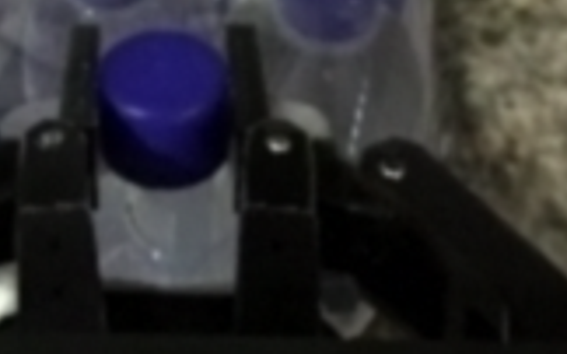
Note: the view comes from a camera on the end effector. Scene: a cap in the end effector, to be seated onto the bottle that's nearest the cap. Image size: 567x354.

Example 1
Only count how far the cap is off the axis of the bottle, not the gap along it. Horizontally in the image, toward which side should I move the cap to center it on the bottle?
The right.
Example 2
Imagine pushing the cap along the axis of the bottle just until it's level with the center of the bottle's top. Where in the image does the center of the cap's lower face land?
(166, 159)
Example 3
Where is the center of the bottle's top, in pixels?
(178, 166)
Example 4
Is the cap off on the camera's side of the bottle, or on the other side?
the other side
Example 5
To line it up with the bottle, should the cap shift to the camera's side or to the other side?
the camera's side
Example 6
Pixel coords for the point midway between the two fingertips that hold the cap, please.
(161, 61)
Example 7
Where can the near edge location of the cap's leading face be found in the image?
(167, 191)
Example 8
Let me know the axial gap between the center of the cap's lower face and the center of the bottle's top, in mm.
8.1 mm
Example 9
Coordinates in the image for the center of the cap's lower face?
(165, 139)
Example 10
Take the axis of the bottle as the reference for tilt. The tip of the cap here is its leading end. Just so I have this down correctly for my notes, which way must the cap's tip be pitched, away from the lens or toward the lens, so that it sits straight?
Away
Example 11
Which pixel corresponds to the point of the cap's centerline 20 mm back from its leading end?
(160, 67)
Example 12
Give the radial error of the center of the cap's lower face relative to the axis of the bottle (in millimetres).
3.3 mm
